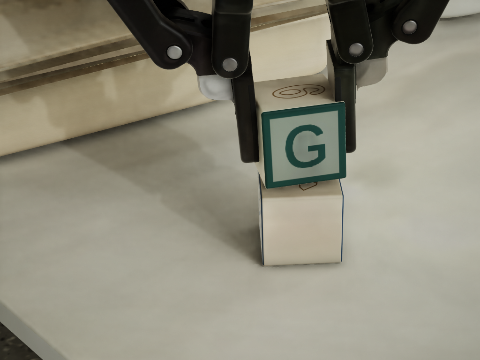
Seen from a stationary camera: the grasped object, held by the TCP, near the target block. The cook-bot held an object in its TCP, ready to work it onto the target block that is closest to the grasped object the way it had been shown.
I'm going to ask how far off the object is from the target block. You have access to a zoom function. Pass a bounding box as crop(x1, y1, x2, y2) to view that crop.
crop(240, 40, 420, 220)
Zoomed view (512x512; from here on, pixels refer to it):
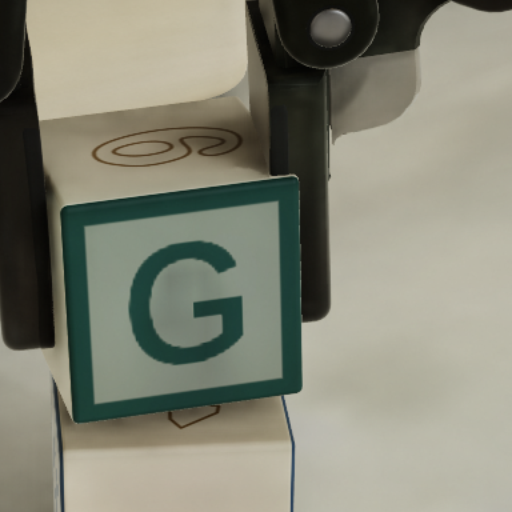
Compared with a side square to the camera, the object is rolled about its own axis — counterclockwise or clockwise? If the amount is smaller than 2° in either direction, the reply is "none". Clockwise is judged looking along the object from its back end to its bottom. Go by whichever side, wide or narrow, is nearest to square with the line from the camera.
counterclockwise
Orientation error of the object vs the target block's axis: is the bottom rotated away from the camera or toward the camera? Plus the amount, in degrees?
4° toward
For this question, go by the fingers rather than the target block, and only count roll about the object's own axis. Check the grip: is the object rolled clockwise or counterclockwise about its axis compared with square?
counterclockwise
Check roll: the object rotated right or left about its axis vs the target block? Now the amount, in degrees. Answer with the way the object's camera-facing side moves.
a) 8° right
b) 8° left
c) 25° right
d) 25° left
a
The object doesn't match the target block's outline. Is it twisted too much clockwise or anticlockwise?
anticlockwise
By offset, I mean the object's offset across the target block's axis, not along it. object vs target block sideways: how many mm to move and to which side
1 mm, right
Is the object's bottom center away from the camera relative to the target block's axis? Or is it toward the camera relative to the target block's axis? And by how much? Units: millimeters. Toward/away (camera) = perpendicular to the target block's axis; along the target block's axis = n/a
2 mm away
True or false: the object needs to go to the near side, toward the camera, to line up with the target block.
True
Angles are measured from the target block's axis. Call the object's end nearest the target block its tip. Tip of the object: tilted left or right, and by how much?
Right by 2°
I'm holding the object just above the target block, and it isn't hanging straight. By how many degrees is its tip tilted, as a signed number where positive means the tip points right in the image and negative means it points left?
2°
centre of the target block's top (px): [168, 387]
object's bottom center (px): [162, 361]
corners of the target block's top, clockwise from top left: [47, 335], [270, 325], [297, 443], [58, 453]
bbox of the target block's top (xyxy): [47, 325, 297, 453]
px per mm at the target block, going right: 7.7
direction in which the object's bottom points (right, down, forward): [0.07, 0.89, 0.45]
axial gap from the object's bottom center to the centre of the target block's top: 3 mm
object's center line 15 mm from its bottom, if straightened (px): [162, 259]
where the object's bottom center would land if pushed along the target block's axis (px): [163, 380]
